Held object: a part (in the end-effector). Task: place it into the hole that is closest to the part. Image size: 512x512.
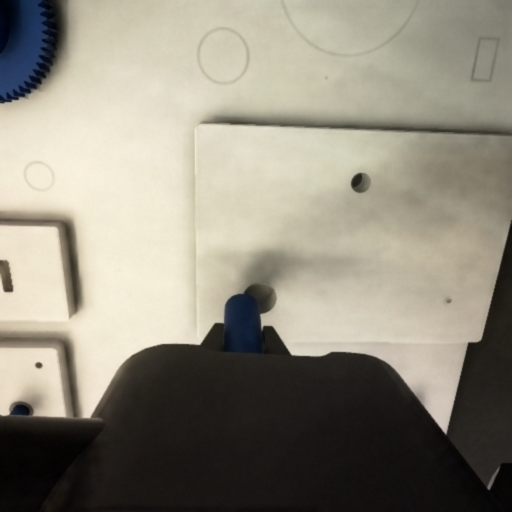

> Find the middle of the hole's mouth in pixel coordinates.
x=259, y=298
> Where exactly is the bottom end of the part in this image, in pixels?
x=242, y=308
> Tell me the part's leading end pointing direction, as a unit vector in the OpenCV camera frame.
[-0.04, -0.43, 0.90]
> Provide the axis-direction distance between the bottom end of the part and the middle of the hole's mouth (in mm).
11 mm
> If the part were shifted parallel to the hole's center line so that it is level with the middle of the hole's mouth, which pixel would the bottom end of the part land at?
x=241, y=298
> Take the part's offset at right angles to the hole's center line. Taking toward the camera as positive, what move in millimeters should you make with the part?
-1 mm
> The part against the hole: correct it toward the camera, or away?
away
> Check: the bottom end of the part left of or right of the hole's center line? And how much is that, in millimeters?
left, 9 mm
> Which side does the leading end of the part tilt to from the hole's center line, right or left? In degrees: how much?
right, 1°
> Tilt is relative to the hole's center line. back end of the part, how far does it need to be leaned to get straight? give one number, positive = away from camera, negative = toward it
-6°
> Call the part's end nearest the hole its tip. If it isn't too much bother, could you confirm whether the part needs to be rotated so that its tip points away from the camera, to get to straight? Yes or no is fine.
Yes
